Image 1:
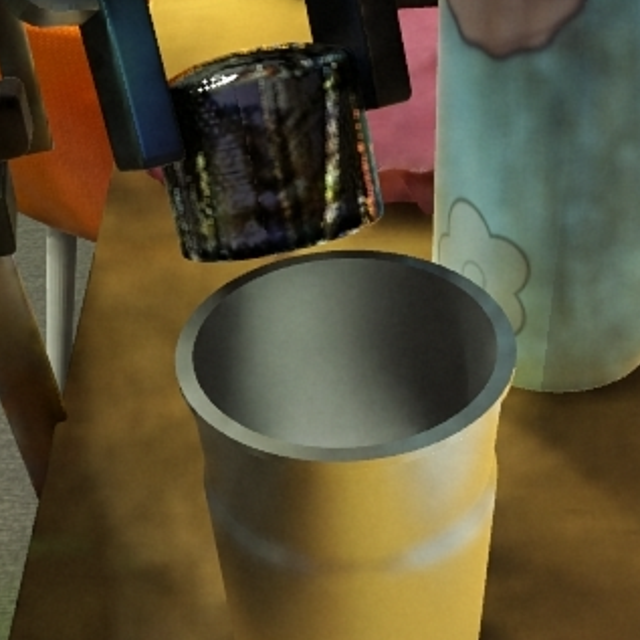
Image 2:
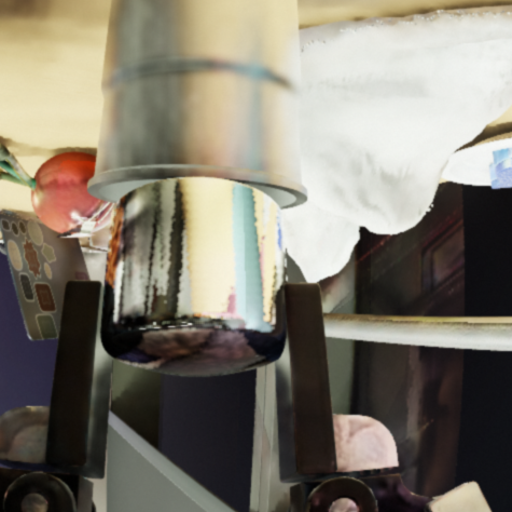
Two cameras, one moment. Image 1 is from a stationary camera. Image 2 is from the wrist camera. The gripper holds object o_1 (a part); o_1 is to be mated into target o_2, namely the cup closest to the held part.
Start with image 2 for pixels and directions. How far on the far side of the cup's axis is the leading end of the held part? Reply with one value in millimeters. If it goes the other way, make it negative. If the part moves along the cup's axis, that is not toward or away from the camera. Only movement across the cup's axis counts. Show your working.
Image 2: leading end at [197, 221], cup at [197, 196]
Image 1: leading end at [282, 234], cup at [342, 344]
Let g be the gap along the axis, d the offset away from image 2's camera, and s the offset to the right in image 2
s ≈ 0.2 mm
In image 2 it looks 5.5 mm out along the axis: 0.99 g + 0.16 d = 5.5
In image 1 it looks 20.7 mm out along the axis: 0.78 g - 0.56 d + 0.27 s = 20.7
Solving: g = 9.4 mm, d = -23.8 mm
Final answer: -23.8

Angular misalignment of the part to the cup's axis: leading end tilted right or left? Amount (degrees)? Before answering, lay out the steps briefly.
Leading end at [197, 221]
30 mm back along its center line: [193, 354]
If it were straight, that would be at [191, 358]
The difference has a component of 1.4 px right
At about 4.88 px/mm, that's 1.4 / 4.88 = 0.3 mm
Its back end leans asin(0.3 / 30) = 1° that way, so its leading end points left
Final answer: 1° left

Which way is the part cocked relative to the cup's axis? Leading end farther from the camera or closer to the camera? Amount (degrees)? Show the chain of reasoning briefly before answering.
If it were straight, the part would be seen about 83° from end-on
It's seen about 61° from end-on
Its back end leans 83 - 61 = 22° closer to the camera, so its leading end points farther from the camera
Final answer: 22° farther
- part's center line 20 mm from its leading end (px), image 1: [258, 125]
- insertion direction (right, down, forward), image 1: [0.10, 0.78, 0.62]
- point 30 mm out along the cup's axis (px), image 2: [192, 311]
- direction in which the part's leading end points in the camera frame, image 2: [0.03, -0.81, 0.59]
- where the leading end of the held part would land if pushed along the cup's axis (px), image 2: [198, 179]
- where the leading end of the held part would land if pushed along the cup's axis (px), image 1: [286, 276]

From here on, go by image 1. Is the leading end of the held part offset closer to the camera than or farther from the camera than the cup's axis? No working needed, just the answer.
farther

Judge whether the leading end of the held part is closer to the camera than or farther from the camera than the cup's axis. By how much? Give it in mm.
21.8 mm farther

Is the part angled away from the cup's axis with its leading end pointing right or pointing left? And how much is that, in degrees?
8° right
